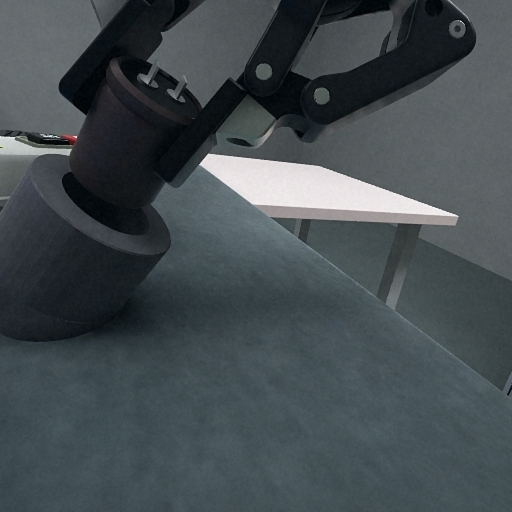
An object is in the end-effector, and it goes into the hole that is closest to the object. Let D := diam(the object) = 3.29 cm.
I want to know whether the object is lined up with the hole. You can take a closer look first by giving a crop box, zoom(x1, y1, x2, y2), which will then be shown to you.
zoom(0, 30, 270, 300)
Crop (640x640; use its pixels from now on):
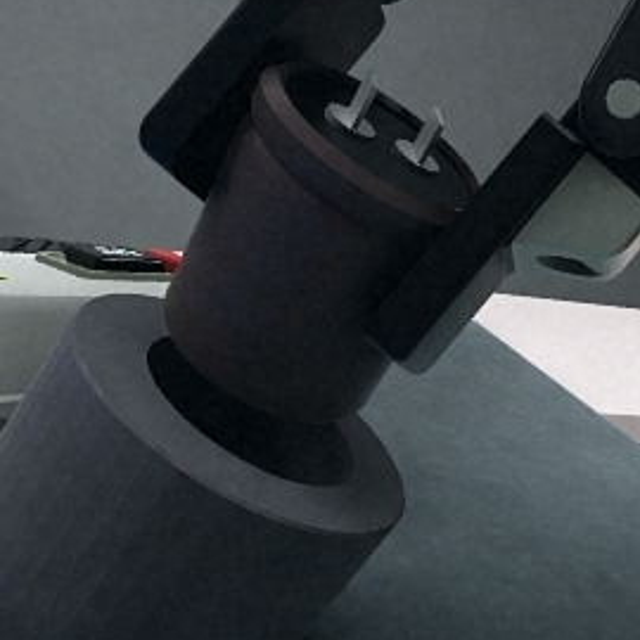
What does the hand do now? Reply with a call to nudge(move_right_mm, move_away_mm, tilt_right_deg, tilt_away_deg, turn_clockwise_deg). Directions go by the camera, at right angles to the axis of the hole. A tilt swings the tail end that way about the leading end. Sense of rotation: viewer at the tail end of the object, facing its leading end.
nudge(3.4, -5.2, 5, 12, 0)
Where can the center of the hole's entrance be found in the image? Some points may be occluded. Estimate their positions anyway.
[258, 410]
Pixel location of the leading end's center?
[271, 350]
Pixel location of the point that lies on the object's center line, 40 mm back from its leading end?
[389, 130]
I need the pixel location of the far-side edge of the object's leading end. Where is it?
[300, 307]
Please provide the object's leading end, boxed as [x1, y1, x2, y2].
[160, 278, 368, 426]
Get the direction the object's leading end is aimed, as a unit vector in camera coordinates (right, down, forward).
[-0.59, 0.64, 0.50]
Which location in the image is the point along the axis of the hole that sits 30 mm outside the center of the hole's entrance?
[367, 257]
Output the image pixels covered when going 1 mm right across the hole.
6.9
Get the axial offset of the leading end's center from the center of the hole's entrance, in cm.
0.75 cm
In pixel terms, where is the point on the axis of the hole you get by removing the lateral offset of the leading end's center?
[284, 373]
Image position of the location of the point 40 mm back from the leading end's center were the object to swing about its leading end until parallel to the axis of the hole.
[420, 137]
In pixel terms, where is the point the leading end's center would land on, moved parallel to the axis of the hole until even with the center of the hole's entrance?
[246, 386]
